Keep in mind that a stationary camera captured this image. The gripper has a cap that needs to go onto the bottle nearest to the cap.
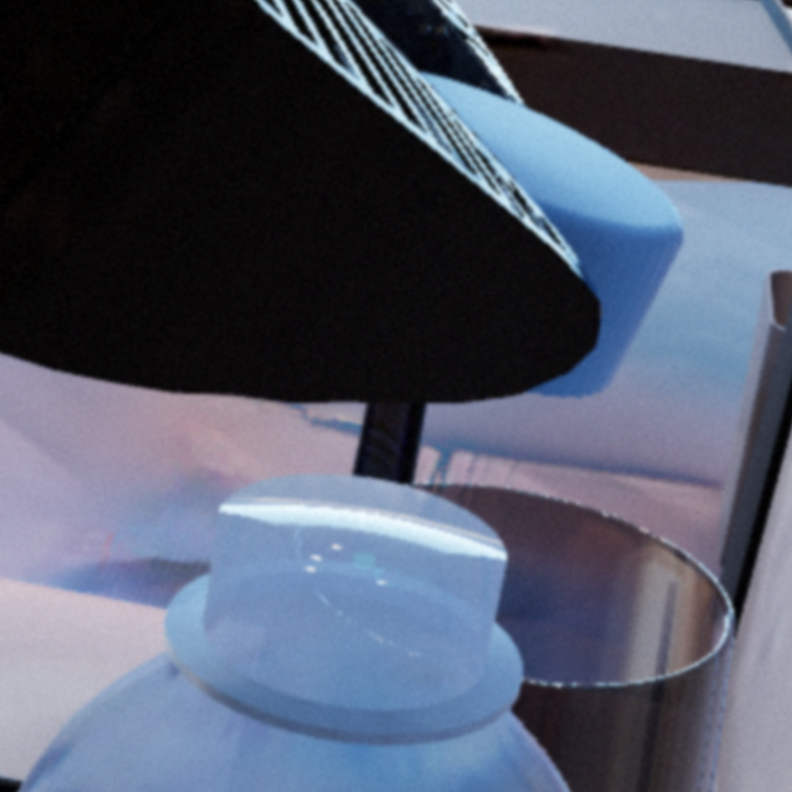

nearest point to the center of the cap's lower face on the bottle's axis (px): (405, 287)
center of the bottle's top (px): (362, 535)
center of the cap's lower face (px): (441, 302)
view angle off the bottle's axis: 65 degrees
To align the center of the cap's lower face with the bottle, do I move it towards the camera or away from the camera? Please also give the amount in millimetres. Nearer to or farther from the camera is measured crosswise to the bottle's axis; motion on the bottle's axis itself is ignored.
2.4 mm away
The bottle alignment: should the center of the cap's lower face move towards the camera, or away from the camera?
away
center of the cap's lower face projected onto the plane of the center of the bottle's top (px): (395, 553)
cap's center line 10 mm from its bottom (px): (493, 190)
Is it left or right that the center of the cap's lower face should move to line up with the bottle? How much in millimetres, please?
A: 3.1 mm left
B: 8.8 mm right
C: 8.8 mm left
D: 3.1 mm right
A
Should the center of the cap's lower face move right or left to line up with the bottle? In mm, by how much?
3.1 mm left
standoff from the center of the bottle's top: 22.6 mm
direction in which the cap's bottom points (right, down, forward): [-0.35, 0.81, 0.48]
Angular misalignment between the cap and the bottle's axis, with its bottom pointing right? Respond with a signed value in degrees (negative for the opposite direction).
-14
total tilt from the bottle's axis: 14 degrees
